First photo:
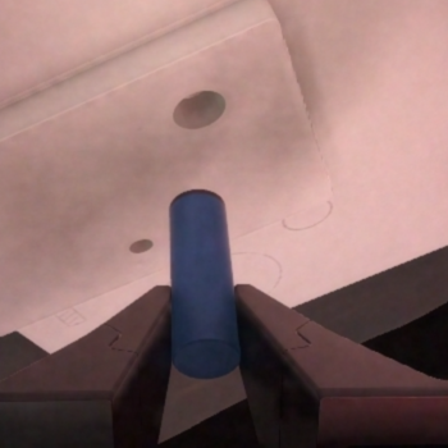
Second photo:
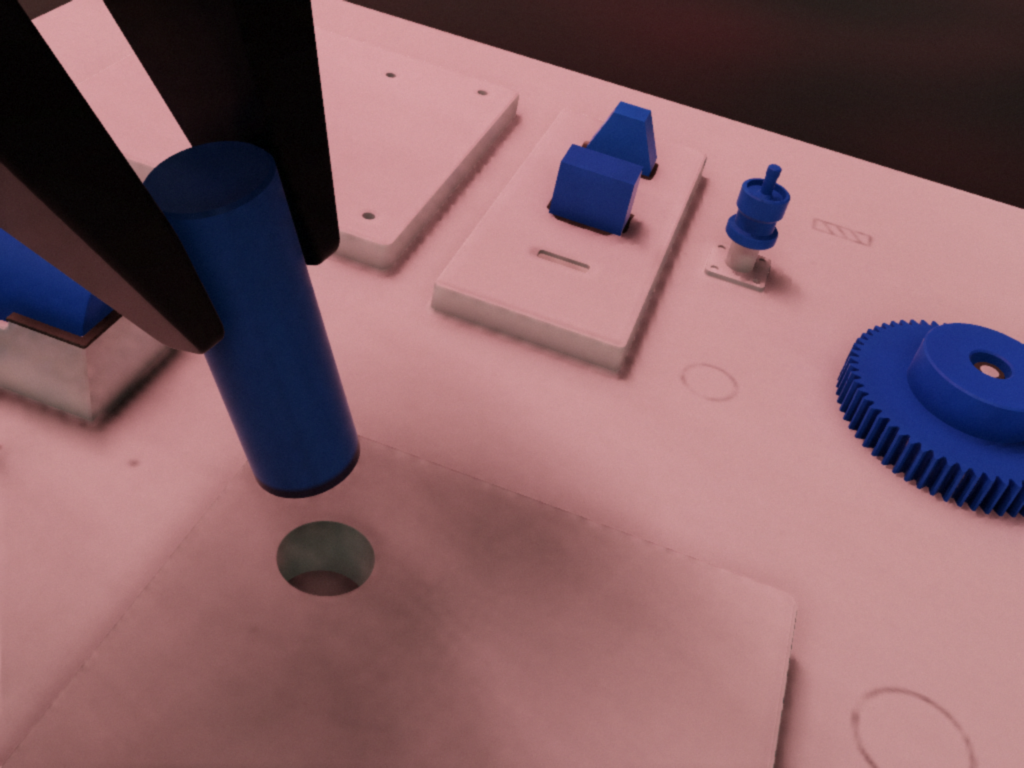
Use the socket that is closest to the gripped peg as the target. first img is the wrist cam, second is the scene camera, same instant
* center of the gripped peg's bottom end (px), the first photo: (197, 208)
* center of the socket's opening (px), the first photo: (199, 110)
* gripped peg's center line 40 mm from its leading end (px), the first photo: (205, 327)
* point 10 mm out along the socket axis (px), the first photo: (208, 134)
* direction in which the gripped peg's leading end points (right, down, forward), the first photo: [-0.01, -0.64, 0.77]
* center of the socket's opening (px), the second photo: (326, 556)
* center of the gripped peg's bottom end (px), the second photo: (307, 458)
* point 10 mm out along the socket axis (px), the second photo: (330, 518)
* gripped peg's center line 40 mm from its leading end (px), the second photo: (230, 240)
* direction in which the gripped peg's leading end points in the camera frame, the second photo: [0.10, 0.72, 0.69]
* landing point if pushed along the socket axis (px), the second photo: (296, 599)
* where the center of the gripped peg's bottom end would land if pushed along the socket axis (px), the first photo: (168, 123)
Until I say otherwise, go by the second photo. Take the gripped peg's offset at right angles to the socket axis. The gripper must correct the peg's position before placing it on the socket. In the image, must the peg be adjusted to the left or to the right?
To the right
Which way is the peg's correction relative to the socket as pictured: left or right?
Right
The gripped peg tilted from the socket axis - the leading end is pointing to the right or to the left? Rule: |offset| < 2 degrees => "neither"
right
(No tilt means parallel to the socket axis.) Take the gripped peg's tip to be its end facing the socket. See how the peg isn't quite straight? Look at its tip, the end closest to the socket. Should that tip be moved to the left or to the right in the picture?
Left
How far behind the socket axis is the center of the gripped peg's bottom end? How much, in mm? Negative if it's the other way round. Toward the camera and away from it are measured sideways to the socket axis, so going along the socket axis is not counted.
-9.6
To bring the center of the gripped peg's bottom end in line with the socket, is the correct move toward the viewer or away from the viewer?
away
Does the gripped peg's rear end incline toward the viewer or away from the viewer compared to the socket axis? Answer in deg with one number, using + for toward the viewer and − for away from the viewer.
3
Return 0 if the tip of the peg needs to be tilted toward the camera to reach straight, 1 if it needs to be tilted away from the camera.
0
